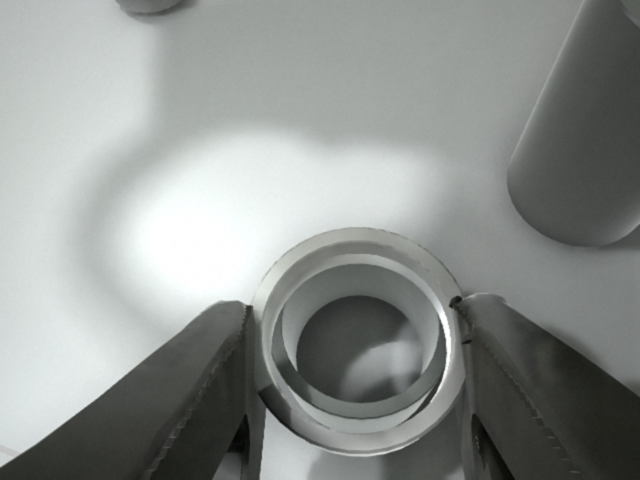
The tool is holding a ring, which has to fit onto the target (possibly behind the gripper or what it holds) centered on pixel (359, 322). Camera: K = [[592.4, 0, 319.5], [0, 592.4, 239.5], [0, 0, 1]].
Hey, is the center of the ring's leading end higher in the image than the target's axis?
No
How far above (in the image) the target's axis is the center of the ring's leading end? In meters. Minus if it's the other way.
-0.0048
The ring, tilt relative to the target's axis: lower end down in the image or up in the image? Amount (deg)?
Up, 1°
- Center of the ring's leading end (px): [358, 346]
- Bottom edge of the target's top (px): [362, 420]
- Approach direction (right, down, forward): [0.06, 0.39, 0.92]
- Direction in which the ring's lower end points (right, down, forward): [0.07, 0.37, 0.92]
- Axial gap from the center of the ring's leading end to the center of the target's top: 0.0062 m
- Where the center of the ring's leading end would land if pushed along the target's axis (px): [358, 356]
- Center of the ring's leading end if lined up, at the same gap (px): [359, 309]
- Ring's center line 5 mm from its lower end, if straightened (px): [358, 336]
